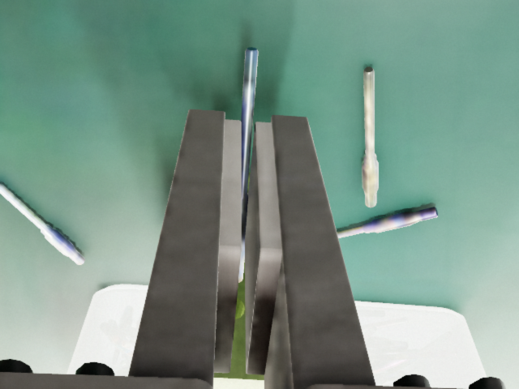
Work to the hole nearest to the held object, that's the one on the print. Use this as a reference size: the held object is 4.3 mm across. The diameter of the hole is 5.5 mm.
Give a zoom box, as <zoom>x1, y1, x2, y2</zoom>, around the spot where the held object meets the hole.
<zoom>160, 150, 360, 350</zoom>
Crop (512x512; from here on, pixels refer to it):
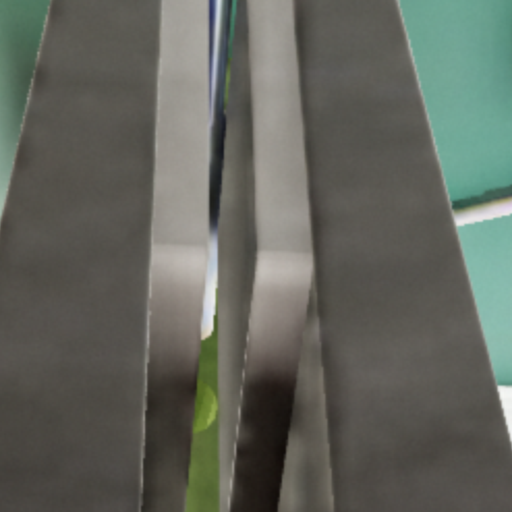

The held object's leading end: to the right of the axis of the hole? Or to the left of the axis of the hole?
Left

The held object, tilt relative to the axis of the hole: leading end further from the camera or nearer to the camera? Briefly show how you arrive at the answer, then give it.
Leading end at (193, 331)
20 mm back along its center line: (208, 132)
If it were straight, that would be at (219, 216)
The difference has a component of 92.5 px further from the camera
At about 11.29 px/mm, that's 92.5 / 11.29 = 8.2 mm
Its tail end leans asin(8.2 / 20) = 24° that way, so its leading end points nearer to the camera
So: Nearer

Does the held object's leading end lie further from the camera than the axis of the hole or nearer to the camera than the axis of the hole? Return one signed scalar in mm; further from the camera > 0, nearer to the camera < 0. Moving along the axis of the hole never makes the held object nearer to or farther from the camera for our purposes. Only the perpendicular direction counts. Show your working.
Leading end at (193, 331), hole at (187, 405)
Gap along the axis ≈ 11.2 mm
Pushed straight in, it lands at (181, 384)
Its miss has a component of 18.5 px further from the camera
Scale that way ≈ 10.37 px/mm
Offset = 18.5 / 10.37 = 1.8 mm
So: 1.8

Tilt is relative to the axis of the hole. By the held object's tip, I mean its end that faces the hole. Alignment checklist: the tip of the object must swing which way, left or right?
left

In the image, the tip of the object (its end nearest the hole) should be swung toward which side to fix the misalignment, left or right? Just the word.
left

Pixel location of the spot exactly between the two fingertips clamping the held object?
(213, 74)

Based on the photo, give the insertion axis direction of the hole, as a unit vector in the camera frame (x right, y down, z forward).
[-0.13, 0.54, 0.83]

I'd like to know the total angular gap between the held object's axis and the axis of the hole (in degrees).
25°
